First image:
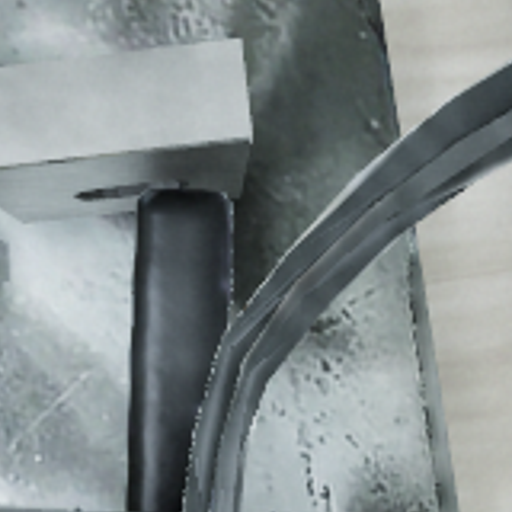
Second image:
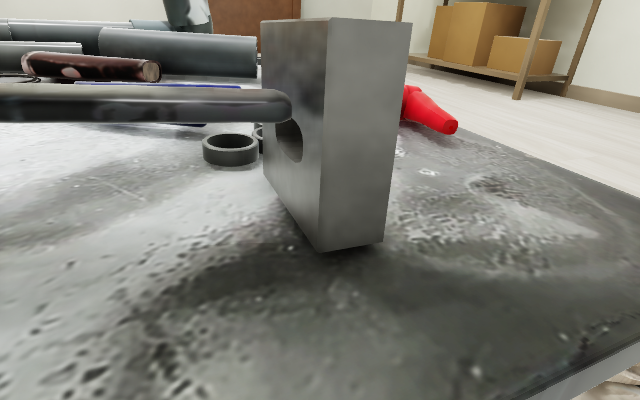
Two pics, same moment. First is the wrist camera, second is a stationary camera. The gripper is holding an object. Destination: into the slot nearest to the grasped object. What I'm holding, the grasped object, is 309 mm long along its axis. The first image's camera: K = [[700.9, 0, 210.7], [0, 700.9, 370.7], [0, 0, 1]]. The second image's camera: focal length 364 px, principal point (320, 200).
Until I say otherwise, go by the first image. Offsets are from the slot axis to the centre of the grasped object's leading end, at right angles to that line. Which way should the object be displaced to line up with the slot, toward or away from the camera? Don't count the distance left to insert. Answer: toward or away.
away

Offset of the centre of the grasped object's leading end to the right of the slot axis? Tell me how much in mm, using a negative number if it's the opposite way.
11

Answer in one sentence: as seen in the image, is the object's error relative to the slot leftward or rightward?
Its error is rightward.

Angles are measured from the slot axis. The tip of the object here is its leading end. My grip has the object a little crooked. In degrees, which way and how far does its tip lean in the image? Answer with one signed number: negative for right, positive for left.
-9°

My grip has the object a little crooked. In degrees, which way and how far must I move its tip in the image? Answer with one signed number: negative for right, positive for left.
9°
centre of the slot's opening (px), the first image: (131, 190)
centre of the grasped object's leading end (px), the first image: (185, 189)
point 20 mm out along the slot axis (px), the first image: (142, 279)
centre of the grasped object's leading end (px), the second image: (288, 105)
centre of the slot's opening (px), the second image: (287, 136)
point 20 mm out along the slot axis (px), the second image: (212, 140)
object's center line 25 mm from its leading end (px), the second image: (174, 103)
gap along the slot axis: 3 mm
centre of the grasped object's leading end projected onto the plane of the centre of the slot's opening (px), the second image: (302, 104)
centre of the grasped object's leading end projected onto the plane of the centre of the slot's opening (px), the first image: (183, 172)

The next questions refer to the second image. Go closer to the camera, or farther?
Farther.

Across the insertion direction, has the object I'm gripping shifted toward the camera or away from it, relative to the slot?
It has shifted toward the camera.
